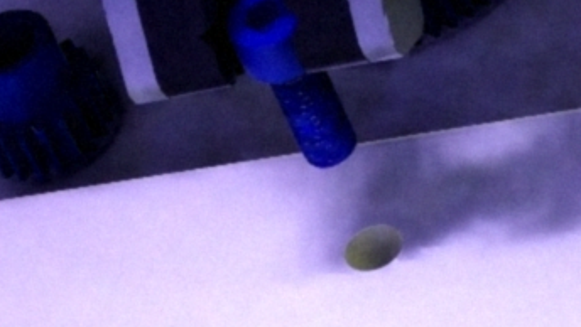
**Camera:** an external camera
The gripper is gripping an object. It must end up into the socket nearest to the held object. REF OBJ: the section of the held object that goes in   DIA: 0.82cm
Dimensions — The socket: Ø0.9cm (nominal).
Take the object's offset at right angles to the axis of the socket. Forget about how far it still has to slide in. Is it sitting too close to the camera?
Yes

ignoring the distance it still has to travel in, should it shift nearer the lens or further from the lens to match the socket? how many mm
further from the lens, 3.3 mm

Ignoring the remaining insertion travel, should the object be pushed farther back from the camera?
Yes.
